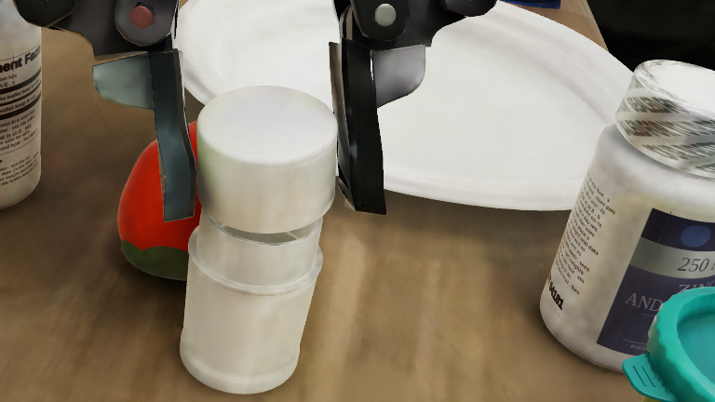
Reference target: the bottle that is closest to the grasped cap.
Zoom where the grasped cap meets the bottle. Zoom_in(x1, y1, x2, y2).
zoom_in(150, 40, 360, 250)
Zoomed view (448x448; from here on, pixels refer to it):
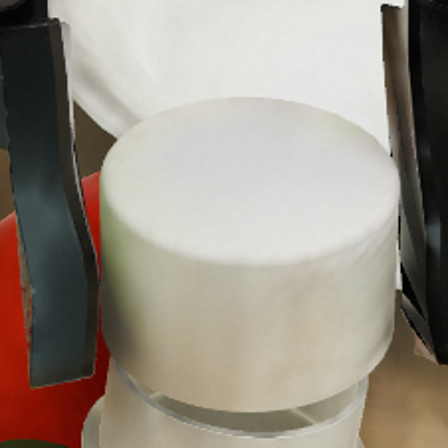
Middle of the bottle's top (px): (241, 359)
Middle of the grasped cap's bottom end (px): (248, 318)
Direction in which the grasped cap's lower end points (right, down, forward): [-0.07, 0.79, 0.61]
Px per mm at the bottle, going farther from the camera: 4.7
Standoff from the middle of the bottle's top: 5.3 mm
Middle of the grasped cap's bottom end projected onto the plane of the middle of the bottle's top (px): (242, 357)
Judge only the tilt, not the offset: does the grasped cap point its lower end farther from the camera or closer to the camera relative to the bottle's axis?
Farther
